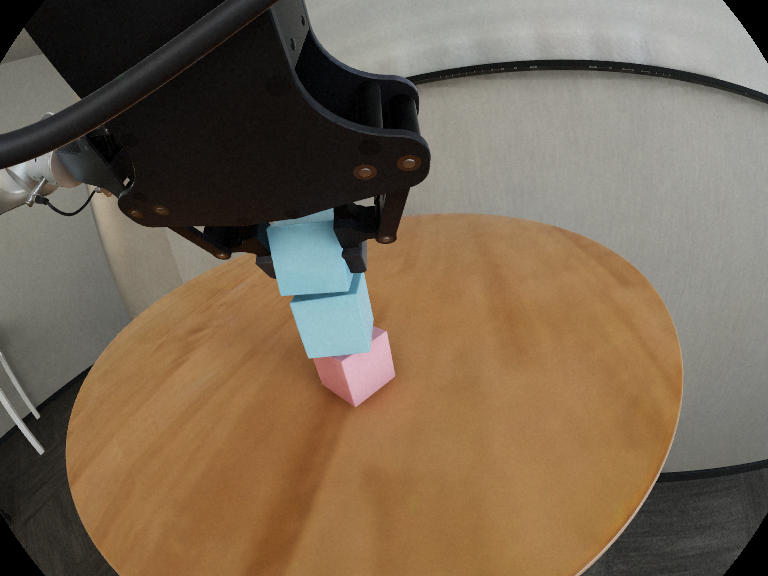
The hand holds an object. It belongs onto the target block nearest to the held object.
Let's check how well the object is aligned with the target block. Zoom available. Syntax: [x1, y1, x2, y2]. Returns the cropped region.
[230, 190, 380, 340]
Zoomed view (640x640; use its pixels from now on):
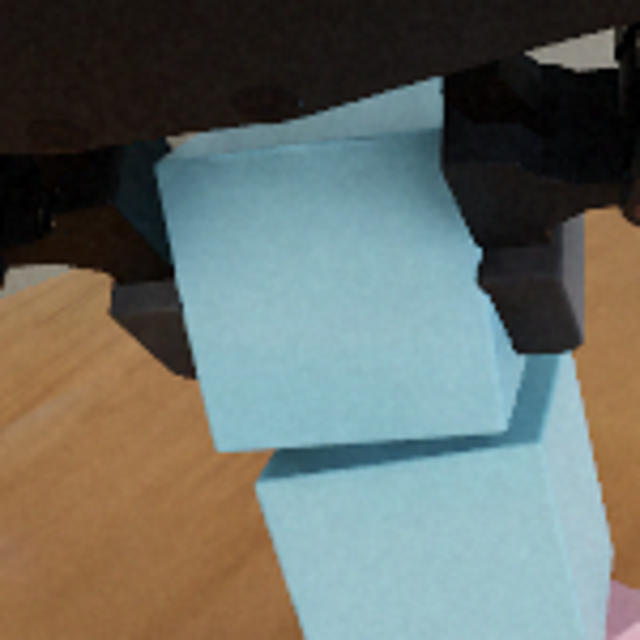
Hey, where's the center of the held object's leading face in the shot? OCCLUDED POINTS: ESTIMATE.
(387, 383)
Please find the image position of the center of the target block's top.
(419, 400)
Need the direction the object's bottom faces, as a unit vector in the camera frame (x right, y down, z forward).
[0.09, 0.90, 0.42]
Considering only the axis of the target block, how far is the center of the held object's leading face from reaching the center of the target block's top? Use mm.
3 mm
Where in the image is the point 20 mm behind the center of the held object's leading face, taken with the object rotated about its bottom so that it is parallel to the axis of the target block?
(342, 206)
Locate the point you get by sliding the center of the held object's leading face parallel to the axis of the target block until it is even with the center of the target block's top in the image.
(392, 405)
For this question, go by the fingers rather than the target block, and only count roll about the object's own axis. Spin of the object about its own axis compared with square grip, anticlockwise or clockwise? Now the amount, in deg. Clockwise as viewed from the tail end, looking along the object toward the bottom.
1° anticlockwise
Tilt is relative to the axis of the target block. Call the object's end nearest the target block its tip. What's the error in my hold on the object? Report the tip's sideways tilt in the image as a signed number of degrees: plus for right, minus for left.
-4°
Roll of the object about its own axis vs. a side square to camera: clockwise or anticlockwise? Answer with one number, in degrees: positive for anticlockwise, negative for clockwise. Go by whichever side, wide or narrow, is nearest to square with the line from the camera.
-16
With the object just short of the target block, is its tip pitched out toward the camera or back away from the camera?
Back away from the camera
